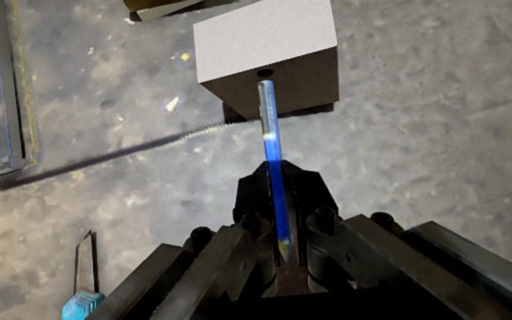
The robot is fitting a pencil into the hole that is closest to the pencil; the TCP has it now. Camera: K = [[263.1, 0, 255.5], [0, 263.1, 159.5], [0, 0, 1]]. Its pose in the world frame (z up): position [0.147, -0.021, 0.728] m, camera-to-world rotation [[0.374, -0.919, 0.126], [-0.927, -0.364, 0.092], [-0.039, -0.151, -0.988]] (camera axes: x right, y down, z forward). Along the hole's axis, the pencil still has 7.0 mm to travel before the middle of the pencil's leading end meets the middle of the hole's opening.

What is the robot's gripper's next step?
Swing the pencil's rear end 9.0° toward the viewer, pivoting on its leading end. Shift the pencil 0.9 mm to the right and 3.5 mm away from the viewer. Then slide it straight in.
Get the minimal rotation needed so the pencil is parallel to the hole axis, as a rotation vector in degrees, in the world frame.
[-4, 8, 0]
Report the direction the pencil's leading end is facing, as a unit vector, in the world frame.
[0.87, 0.47, 0.16]
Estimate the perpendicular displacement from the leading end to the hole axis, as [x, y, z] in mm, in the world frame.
[0.5, -0.9, -3.5]
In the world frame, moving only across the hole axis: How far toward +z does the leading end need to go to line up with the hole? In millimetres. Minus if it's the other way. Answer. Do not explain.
-3.5
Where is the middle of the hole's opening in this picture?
x=265, y=73
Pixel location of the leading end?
x=264, y=83
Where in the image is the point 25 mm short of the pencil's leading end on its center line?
x=270, y=131
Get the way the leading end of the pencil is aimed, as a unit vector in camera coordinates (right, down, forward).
[-0.12, -0.99, 0.00]
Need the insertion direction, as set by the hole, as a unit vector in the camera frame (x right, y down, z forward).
[-0.11, -0.98, 0.15]
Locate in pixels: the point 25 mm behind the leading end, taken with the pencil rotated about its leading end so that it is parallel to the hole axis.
x=270, y=130
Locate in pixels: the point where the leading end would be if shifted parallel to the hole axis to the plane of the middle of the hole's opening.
x=263, y=70
